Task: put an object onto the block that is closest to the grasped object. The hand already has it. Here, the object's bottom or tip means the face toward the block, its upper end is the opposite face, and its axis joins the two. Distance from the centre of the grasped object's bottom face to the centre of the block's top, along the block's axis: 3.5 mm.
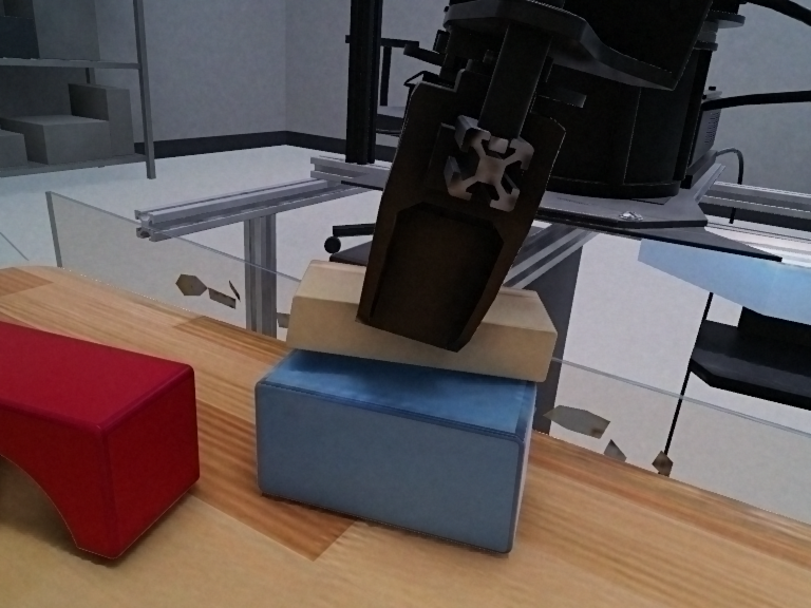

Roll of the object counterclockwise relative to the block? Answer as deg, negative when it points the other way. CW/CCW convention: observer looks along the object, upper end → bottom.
+16
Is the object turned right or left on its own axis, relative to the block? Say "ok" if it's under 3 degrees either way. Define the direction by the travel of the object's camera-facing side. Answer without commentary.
Right
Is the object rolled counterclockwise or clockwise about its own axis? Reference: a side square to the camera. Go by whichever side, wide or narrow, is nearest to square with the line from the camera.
Counterclockwise
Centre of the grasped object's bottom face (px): (415, 341)
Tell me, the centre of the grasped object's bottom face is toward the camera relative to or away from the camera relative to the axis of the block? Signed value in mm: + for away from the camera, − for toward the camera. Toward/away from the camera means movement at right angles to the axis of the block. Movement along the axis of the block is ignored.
+13
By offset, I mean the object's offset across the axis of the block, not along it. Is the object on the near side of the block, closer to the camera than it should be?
No
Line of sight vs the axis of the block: 62 degrees
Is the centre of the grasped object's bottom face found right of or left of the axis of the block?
Right
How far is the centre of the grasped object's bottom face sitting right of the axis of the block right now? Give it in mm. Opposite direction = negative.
+3
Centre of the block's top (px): (400, 379)
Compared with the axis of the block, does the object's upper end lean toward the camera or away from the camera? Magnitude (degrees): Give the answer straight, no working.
Toward, 1 degree
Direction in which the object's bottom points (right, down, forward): [-0.15, 0.92, 0.37]
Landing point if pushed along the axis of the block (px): (414, 354)
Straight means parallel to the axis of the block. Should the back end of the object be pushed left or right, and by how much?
Left, 4°
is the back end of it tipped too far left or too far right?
right
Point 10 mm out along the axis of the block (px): (403, 339)
